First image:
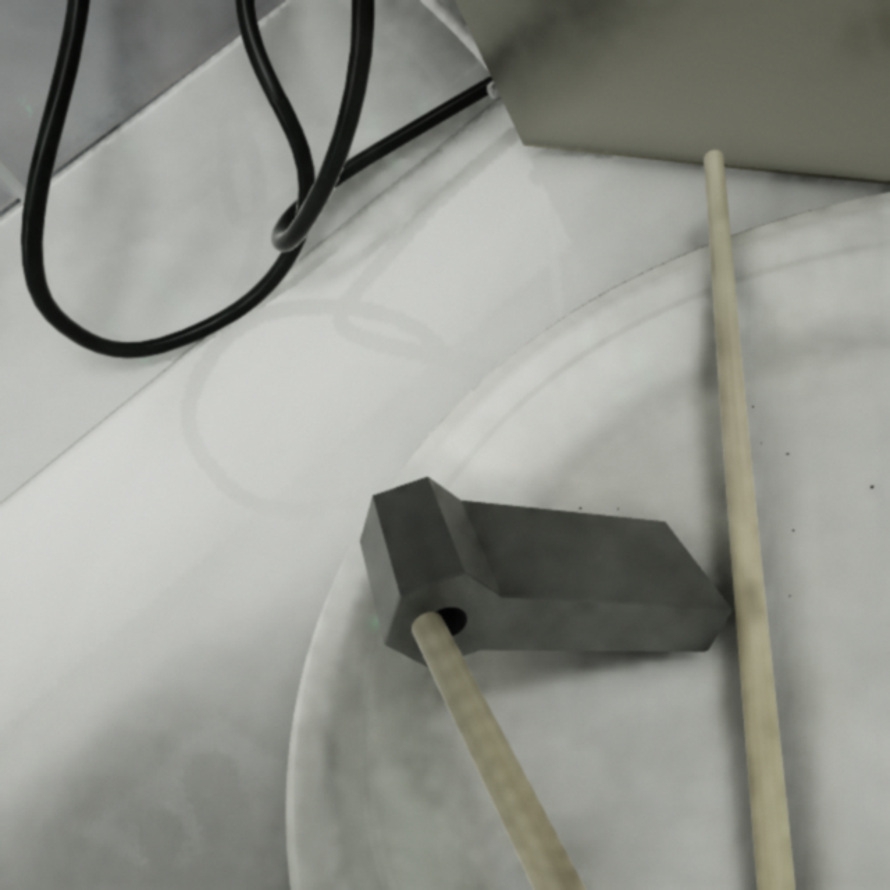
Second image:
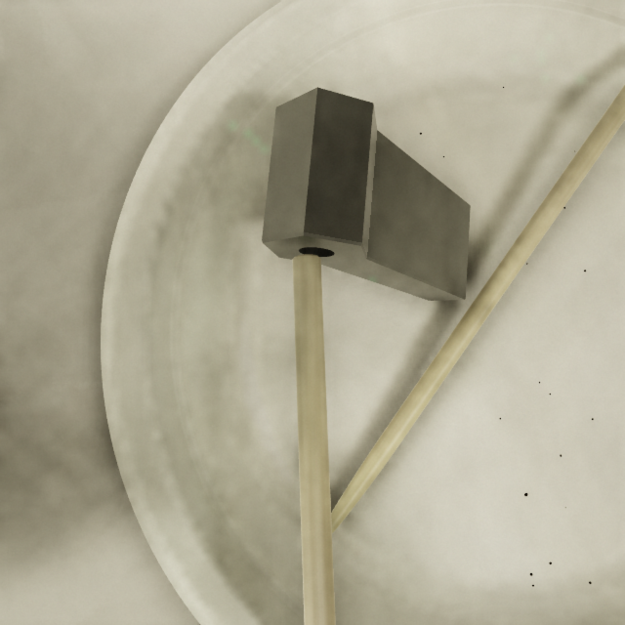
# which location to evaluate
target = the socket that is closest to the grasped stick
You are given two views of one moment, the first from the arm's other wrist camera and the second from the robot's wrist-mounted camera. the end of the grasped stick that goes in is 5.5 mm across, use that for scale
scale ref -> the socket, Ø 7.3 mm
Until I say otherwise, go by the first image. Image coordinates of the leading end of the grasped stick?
(426, 623)
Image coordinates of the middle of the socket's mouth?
(446, 622)
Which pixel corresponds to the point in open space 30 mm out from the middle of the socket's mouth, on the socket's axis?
(497, 774)
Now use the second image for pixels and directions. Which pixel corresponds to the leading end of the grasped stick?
(306, 256)
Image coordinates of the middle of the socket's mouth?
(316, 252)
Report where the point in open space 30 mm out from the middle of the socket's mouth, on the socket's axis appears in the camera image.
(302, 401)
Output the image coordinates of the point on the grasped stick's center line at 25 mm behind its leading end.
(311, 388)
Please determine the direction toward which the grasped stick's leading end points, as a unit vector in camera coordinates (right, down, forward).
[-0.04, -0.99, 0.11]
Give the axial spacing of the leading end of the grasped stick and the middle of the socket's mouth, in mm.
2
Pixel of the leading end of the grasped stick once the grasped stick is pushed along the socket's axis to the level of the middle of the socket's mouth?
(307, 244)
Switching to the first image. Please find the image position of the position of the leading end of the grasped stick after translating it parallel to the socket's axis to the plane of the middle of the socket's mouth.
(423, 613)
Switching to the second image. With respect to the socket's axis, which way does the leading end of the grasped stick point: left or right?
Left
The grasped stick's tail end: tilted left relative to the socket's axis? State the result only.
No
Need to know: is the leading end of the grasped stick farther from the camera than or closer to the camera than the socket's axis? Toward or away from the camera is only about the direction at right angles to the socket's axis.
Closer
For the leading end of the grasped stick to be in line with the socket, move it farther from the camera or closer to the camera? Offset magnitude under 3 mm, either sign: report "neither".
Farther
